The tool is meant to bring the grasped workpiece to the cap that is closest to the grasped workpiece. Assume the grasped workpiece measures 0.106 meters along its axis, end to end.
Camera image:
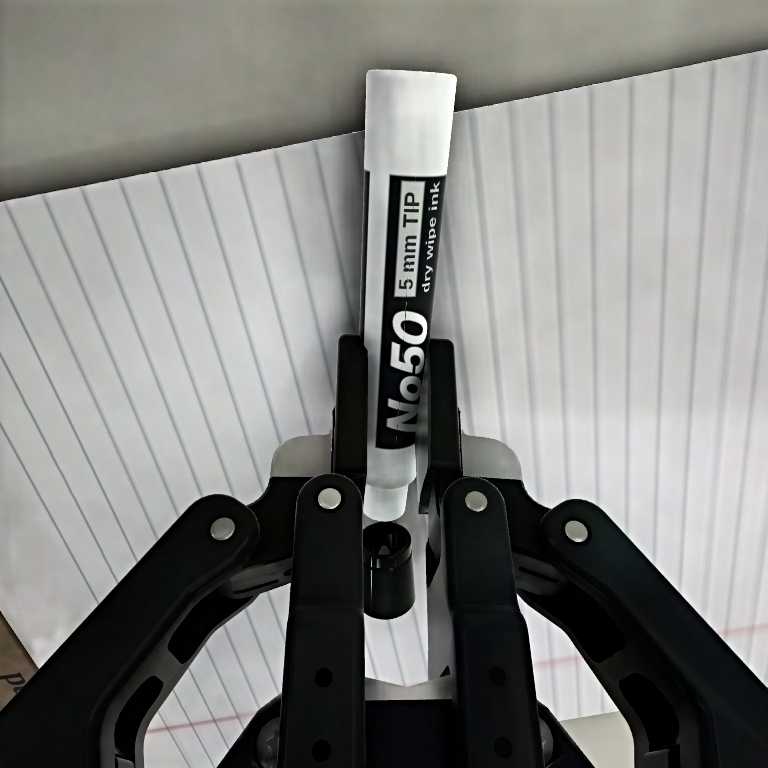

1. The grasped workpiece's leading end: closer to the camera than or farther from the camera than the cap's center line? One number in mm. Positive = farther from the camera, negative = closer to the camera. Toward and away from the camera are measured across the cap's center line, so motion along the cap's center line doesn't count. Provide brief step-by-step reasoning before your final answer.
Leading end at (383, 507), cap at (384, 538)
Gap along the axis ≈ 10.9 mm
Pushed straight in, it lands at (384, 537)
Its miss has a component of 0.9 px farther from the camera
Scale that way ≈ 2.4 px/mm
Offset = 0.9 / 2.4 = 0.4 mm
Final answer: 0.4
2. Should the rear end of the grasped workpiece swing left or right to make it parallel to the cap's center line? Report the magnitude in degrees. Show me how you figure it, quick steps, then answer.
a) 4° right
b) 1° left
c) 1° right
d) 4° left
Leading end at (383, 507)
50 mm back along its center line: (394, 339)
If it were straight, that would be at (378, 339)
The difference has a component of 16.2 px right
At about 4.2 px/mm, that's 16.2 / 4.2 = 3.9 mm
Its rear end leans asin(3.9 / 50) = 4° that way, so its leading end points left
Final answer: d
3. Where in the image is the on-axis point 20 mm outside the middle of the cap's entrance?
(382, 480)
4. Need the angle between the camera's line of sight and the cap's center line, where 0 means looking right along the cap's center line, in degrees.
49°
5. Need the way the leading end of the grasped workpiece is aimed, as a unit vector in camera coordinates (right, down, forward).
[-0.05, 0.89, 0.45]
